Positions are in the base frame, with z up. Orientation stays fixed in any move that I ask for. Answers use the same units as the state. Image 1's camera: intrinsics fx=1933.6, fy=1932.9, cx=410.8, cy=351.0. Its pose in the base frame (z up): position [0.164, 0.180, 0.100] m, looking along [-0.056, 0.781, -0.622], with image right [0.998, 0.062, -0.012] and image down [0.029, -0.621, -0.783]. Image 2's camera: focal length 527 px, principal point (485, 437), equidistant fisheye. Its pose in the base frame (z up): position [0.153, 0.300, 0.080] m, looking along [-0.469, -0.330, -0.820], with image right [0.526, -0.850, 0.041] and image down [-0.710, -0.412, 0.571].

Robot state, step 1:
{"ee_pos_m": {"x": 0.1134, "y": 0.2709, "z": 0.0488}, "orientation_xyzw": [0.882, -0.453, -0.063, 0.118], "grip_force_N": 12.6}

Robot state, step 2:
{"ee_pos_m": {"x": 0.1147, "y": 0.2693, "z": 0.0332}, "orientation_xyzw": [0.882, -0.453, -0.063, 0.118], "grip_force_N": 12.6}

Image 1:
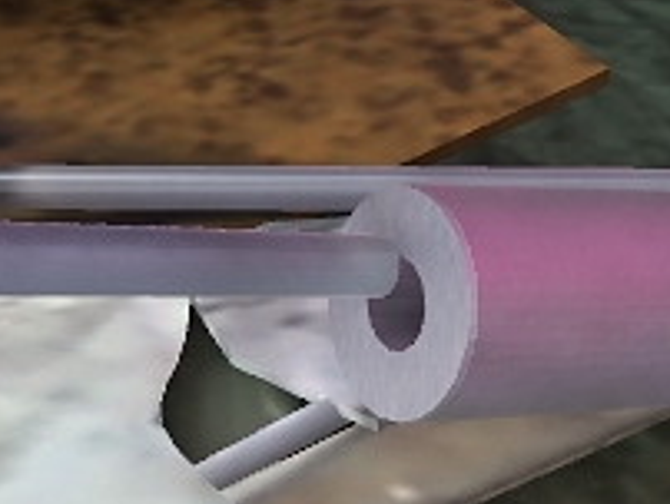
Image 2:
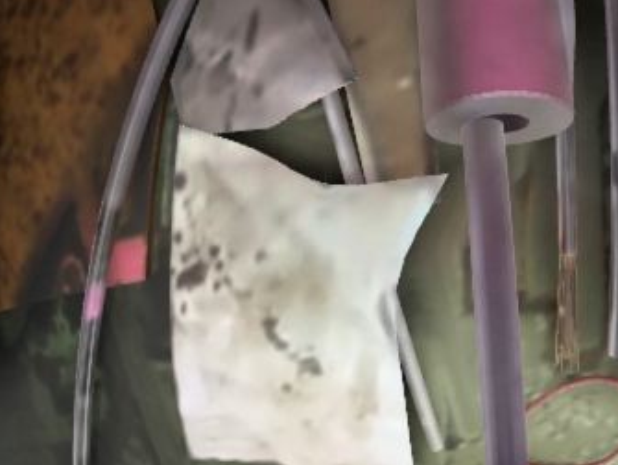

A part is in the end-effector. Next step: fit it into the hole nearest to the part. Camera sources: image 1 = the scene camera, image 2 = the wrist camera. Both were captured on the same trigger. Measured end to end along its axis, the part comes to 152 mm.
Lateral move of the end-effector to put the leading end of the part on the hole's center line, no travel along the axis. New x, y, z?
{"x": 0.1154, "y": 0.2671, "z": 0.0313}
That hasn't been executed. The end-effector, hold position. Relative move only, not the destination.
{"x": 0.0000, "y": 0.0000, "z": 0.0000}
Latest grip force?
12.6 N
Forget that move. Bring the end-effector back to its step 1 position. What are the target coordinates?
{"x": 0.1134, "y": 0.2709, "z": 0.0488}
